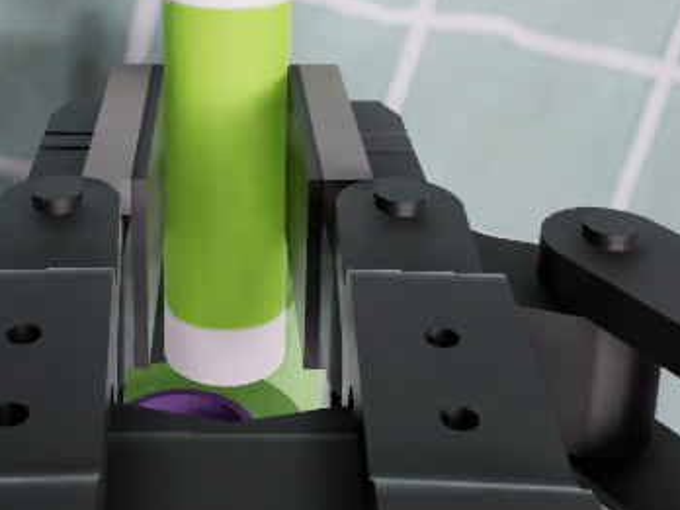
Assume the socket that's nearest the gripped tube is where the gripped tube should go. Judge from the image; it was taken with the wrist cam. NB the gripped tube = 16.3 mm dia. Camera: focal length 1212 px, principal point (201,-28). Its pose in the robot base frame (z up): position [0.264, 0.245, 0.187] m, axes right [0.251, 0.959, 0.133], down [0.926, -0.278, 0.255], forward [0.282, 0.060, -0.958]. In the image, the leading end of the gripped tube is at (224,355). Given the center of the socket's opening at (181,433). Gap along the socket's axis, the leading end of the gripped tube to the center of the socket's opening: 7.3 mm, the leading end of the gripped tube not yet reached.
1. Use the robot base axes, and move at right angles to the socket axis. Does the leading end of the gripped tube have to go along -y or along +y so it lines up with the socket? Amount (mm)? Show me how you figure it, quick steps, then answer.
Move right ≈ -5.7 mm, along [0.25, 0.96, 0.14]
Move to the far side ≈ -6.9 mm, along [0.03, 0.13, -0.99]
y: -5.7 × 0.96 + -6.9 × 0.13 = -6.4 mm
So: 6.4 mm -y

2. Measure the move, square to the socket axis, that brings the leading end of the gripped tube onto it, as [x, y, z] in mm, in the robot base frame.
[-1.7, -6.4, 6.1]

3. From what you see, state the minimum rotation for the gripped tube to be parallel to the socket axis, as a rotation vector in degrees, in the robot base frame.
[1, 2, 0]

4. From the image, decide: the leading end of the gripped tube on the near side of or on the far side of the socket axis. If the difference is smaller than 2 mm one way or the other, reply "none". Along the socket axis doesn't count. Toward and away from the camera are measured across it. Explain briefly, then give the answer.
Leading end at (224,355), socket at (181,433)
Gap along the axis ≈ 7.3 mm
Pushed straight in, it lands at (224,402)
Its miss has a component of 31.4 px to the far side
Scale that way ≈ 4.53 px/mm
Offset = 31.4 / 4.53 = 6.9 mm
So: far side

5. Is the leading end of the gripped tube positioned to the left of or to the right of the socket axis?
right

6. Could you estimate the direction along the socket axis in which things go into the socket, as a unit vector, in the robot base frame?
[0.97, -0.25, 0.00]

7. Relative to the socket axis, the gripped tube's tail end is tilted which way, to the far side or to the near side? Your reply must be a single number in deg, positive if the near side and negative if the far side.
-2

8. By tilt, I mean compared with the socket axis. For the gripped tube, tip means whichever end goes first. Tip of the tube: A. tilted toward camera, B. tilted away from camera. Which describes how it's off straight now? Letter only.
A

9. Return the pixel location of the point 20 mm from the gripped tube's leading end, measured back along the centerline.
(225,219)

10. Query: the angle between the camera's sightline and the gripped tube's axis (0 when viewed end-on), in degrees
60

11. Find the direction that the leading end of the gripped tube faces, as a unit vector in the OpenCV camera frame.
[0.00, 0.97, 0.22]

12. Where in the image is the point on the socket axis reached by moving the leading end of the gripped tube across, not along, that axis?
(181,385)
